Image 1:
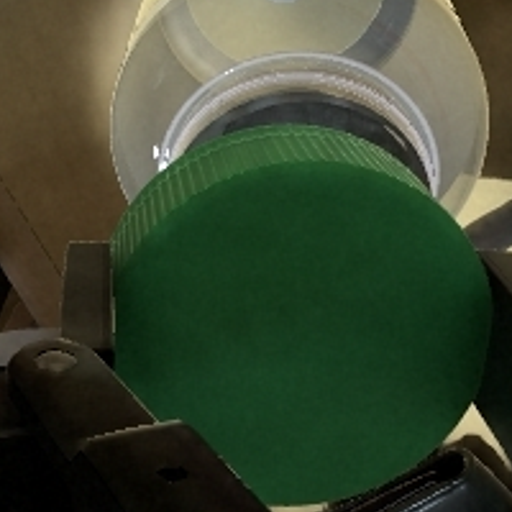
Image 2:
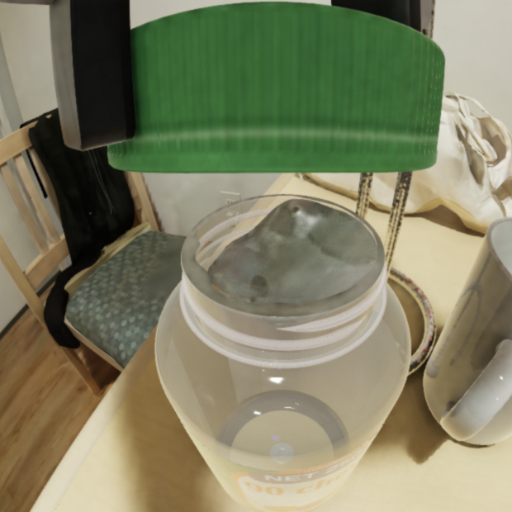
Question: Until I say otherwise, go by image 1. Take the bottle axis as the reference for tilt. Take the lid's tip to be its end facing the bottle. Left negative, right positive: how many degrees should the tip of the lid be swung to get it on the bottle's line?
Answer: 10°
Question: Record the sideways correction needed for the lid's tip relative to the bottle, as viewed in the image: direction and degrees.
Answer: Right, 10°
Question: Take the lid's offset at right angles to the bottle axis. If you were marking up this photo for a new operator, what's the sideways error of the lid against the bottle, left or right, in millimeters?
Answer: Left, 4.0 mm
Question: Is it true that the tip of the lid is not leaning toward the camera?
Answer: Yes
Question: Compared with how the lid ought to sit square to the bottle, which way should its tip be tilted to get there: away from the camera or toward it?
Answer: Toward it
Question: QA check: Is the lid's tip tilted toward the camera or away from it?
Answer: The tip is tilted 7° away from the camera.
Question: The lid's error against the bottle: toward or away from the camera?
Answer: Away
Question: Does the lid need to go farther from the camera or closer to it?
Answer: Closer to the camera, by 1.3 mm.
